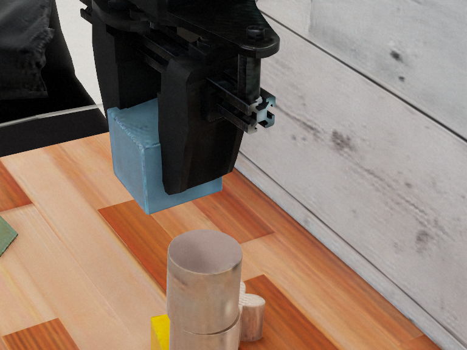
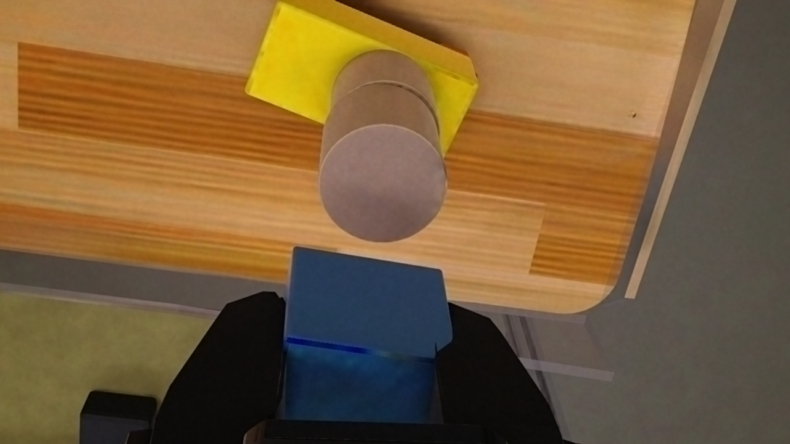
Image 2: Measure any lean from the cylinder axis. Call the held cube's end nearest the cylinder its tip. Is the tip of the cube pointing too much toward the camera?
Yes

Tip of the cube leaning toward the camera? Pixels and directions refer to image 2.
Yes

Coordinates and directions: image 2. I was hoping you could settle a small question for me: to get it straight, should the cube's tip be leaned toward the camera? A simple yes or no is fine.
No

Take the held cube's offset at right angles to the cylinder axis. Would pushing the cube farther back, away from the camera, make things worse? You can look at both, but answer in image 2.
Yes

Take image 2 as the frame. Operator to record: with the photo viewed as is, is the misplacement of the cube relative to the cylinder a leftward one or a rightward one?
Leftward

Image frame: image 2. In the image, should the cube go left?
No

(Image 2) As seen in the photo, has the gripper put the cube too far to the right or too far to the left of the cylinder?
It has put it too far to the left.
